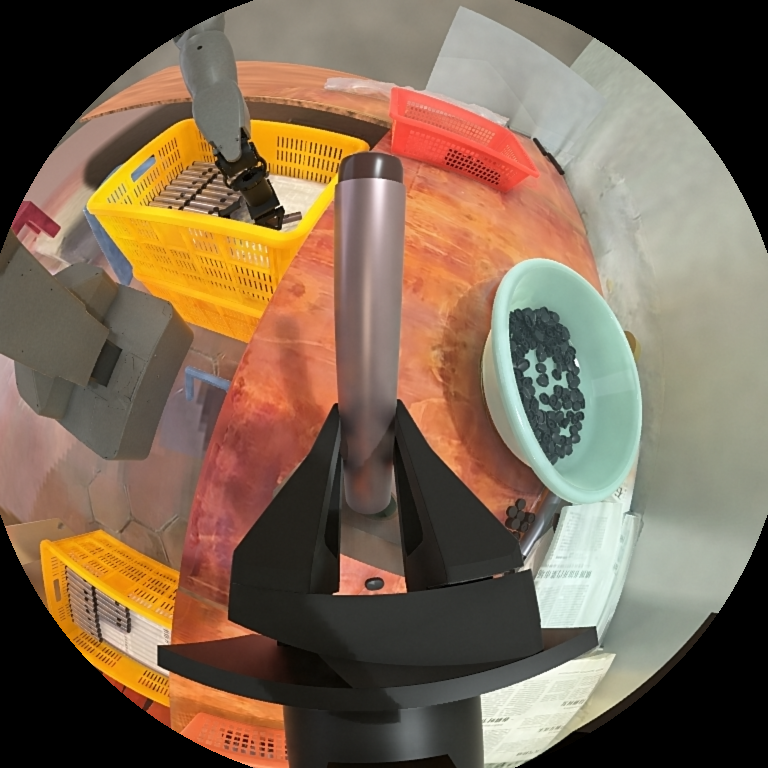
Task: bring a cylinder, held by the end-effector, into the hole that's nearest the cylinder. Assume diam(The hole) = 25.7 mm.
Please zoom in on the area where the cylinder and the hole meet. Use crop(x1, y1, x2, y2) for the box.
crop(270, 360, 510, 600)
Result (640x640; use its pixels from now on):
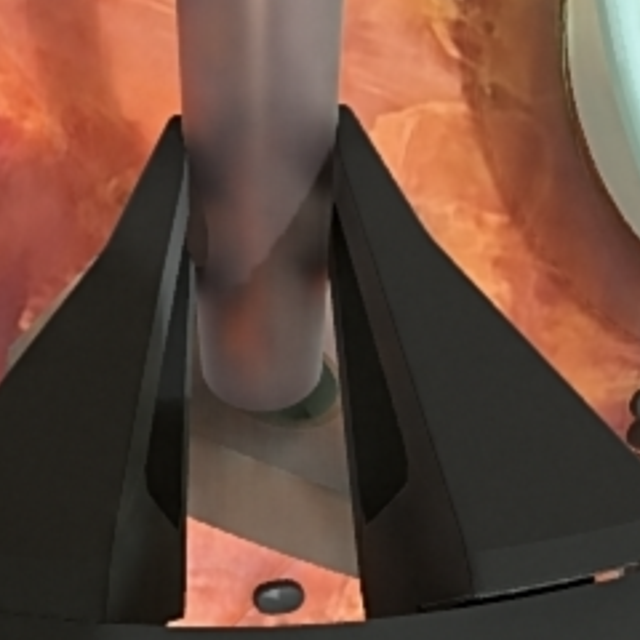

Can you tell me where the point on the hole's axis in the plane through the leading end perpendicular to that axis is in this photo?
(286, 352)

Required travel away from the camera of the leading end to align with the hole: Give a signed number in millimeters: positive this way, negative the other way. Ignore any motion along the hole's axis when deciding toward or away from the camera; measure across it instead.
7

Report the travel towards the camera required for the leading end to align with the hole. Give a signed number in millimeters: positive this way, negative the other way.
-7

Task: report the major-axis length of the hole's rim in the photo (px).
128 px

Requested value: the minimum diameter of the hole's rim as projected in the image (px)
79 px

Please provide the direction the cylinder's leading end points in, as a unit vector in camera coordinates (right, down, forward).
[-0.03, 0.89, 0.45]

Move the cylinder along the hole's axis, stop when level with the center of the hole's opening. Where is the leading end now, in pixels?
(252, 386)

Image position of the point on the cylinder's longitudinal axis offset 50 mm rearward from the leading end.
(260, 145)

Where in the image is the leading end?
(261, 364)

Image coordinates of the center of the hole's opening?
(277, 373)

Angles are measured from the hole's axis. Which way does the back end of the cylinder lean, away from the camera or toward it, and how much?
Toward the camera, 13 degrees.

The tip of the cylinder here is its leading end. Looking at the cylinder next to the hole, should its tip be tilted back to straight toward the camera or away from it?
Its tip should be tilted back toward the camera.

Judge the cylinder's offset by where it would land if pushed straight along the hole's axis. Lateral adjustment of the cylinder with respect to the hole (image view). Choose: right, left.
Right

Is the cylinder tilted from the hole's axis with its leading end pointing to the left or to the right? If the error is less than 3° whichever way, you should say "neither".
right
